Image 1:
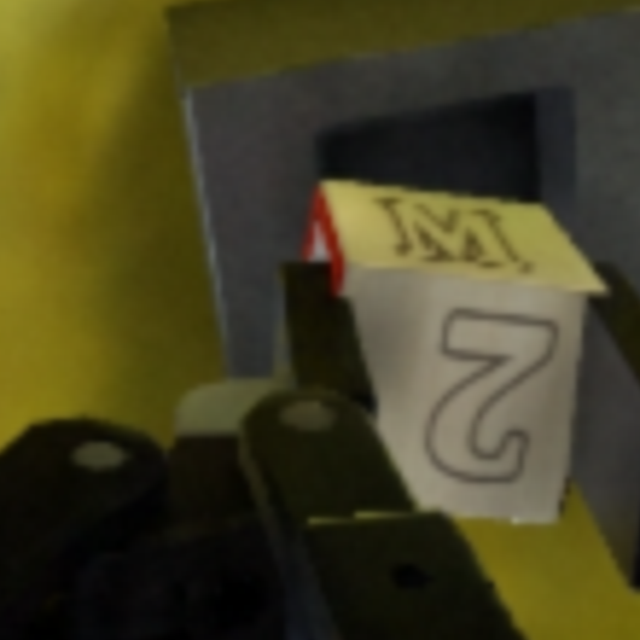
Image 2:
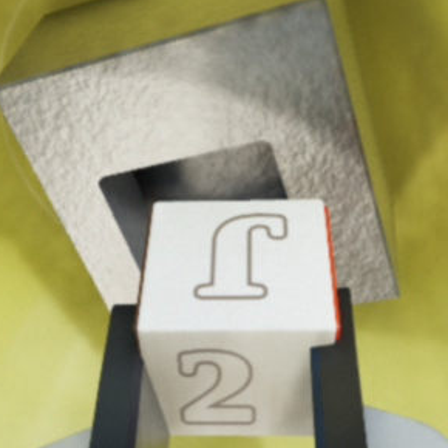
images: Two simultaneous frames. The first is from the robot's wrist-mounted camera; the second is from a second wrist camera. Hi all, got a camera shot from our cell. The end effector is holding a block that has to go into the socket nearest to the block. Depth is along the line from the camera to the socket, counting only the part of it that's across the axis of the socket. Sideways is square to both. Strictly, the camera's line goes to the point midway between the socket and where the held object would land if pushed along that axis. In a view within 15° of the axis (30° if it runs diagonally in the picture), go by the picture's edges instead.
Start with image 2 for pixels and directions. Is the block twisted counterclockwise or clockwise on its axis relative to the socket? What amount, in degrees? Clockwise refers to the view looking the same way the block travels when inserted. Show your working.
Across its leading end, its midline runs from (156, 259) to (323, 257)
Matched to the socket, that would run from (162, 275) to (320, 240)
So it's rolled about 16° clockwise
=> 16 degrees clockwise
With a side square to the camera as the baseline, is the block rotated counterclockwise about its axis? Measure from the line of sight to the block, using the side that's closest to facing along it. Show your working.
Across its leading end, its midline runs from (156, 259) to (323, 257)
Square to the camera, that would run from (156, 256) to (322, 259)
So it's rolled about 2° counterclockwise
=> Yes
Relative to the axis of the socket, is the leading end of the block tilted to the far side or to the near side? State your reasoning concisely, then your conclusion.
If it were straight, the block would be seen about 39° from end-on
It's seen about 45° from end-on
Its back end leans 45 - 39 = 6° to the far side, so its leading end points to the near side
=> Near side
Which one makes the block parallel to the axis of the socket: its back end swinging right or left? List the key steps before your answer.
Leading end at (239, 258)
30 mm back along its center line: (236, 387)
If it were straight, that would be at (219, 373)
The difference has a component of 20.2 px right
At about 6.16 px/mm, that's 20.2 / 6.16 = 3.3 mm
Its back end leans asin(3.3 / 30) = 6° that way, so its leading end points left
=> Left
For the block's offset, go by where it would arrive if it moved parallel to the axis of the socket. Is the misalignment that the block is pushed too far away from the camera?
No
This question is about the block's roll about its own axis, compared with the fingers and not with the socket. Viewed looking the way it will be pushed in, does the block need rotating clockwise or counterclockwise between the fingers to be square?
counterclockwise
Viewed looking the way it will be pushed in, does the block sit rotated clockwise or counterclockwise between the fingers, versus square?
clockwise
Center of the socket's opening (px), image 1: (452, 219)
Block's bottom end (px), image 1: (413, 296)
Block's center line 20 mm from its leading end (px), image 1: (440, 356)
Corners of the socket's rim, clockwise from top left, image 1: (310, 127), (573, 82), (582, 303), (338, 348)
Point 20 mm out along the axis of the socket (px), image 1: (491, 284)
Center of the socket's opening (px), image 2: (207, 230)
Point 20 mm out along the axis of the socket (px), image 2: (193, 292)
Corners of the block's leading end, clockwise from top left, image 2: (148, 200), (327, 197), (319, 309), (164, 310)
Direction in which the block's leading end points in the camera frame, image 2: [0.05, -0.72, 0.69]
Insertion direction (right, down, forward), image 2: [0.14, -0.64, 0.76]
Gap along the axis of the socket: 15.2 mm
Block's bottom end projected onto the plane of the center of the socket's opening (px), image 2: (247, 212)
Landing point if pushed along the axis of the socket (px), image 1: (388, 245)
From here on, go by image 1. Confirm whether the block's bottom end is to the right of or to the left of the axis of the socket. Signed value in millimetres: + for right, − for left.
-9.8
